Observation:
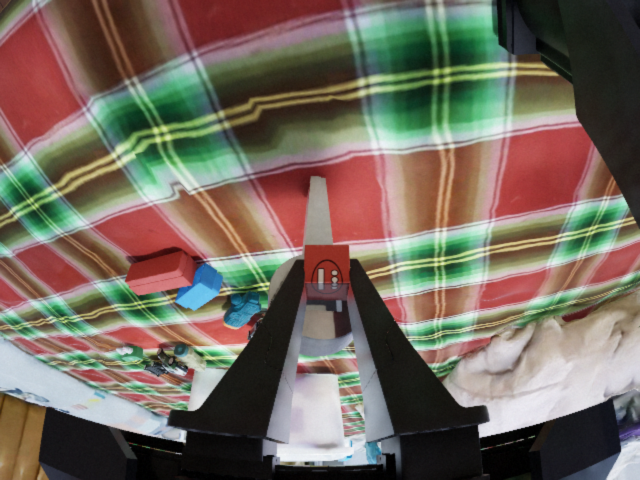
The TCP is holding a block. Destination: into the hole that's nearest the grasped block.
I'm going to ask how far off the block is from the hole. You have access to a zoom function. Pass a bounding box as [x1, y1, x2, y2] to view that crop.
[270, 260, 380, 370]
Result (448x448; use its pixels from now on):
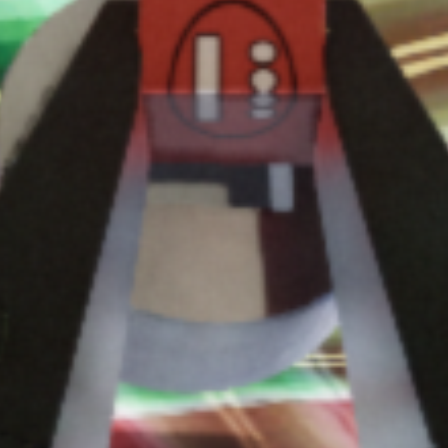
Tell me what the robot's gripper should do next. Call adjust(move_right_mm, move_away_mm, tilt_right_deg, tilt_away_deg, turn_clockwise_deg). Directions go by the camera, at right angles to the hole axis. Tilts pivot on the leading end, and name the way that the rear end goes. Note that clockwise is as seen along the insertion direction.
adjust(-1.3, -2.7, 7, 10, -1)
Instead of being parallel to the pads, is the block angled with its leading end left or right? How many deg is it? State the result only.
0°
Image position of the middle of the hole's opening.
(205, 133)
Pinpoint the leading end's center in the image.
(230, 92)
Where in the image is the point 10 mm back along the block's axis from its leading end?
(231, 48)
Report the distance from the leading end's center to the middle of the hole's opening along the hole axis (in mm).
4.8
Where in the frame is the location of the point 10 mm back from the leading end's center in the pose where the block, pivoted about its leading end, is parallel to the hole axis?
(247, 36)
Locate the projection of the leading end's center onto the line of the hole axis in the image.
(212, 109)
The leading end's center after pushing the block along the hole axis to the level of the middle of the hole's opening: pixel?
(222, 116)
